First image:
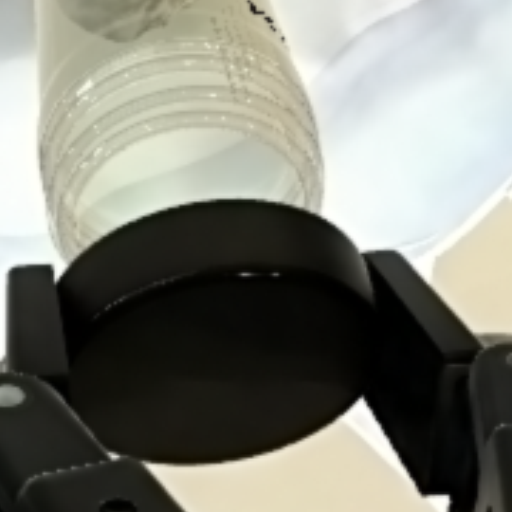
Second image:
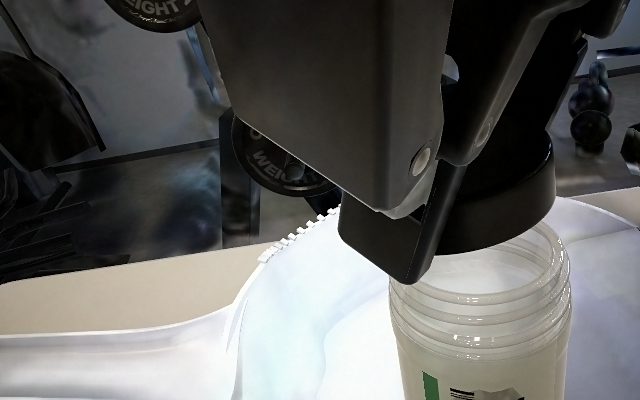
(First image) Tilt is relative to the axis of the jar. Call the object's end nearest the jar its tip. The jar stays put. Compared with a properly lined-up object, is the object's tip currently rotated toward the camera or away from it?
The tip is rotated 5° toward the camera.

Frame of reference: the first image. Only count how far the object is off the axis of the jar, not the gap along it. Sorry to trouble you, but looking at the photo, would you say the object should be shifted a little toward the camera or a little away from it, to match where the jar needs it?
toward
